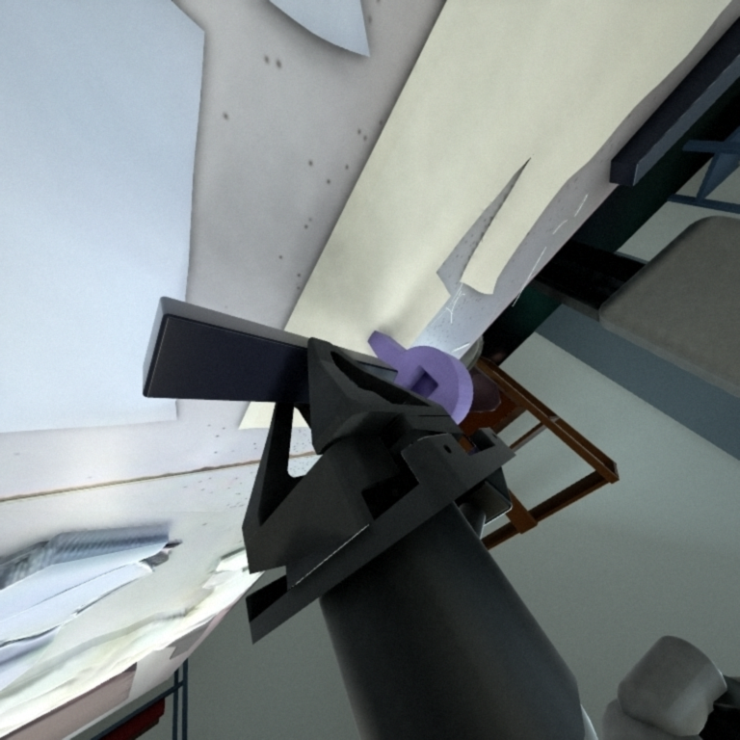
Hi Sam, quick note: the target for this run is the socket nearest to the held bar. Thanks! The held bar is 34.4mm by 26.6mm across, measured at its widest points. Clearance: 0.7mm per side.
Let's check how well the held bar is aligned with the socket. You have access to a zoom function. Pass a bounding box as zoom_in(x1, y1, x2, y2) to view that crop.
zoom_in(180, 290, 440, 550)
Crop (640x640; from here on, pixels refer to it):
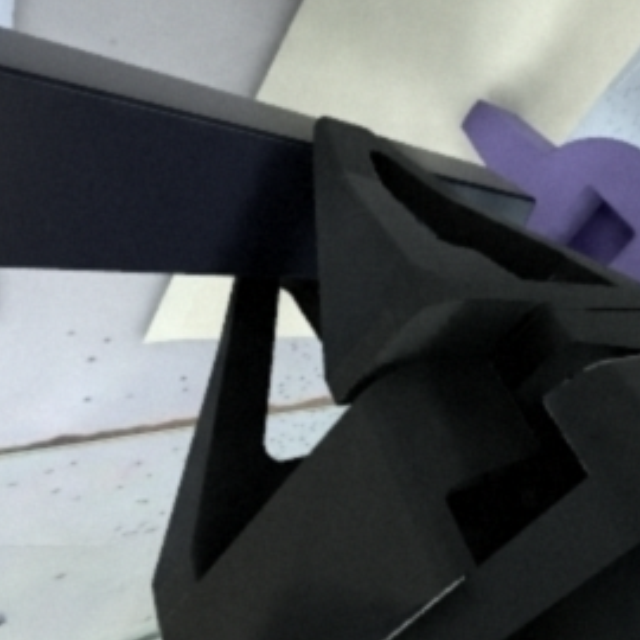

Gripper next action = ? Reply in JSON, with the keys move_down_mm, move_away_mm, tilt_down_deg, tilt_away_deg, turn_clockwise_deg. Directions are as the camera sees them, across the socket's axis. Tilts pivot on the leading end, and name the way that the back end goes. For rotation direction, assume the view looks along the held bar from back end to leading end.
{"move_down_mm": 0.7, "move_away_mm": -16.0, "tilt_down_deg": 0, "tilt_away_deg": 3, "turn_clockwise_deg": 13}

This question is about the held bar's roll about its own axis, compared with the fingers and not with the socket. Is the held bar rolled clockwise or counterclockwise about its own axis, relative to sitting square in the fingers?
Counterclockwise

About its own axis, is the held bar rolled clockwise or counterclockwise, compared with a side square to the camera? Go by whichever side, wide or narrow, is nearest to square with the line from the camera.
Clockwise
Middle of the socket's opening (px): x=581, y=242
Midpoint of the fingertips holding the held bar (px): x=303, y=183
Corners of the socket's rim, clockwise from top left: x=588, y=182, x=637, y=233, x=574, y=303, x=532, y=250
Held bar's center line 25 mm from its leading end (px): x=442, y=217
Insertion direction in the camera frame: [0.69, 0.15, 0.71]
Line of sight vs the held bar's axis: 39°
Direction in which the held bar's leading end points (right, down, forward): [0.65, 0.14, 0.74]
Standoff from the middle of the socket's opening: 34 mm
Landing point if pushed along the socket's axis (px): x=547, y=235
